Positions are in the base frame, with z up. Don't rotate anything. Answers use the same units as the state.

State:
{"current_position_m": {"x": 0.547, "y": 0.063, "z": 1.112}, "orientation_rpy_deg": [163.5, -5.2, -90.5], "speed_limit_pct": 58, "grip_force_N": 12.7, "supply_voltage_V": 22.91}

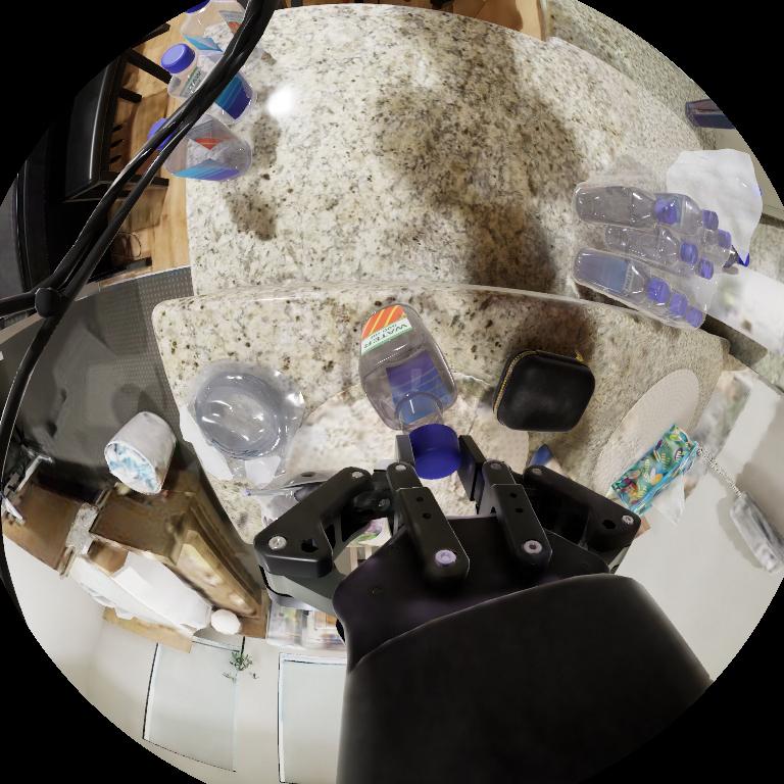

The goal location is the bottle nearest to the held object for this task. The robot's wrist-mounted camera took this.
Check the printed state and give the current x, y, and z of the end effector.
{"x": 0.547, "y": 0.063, "z": 1.112}
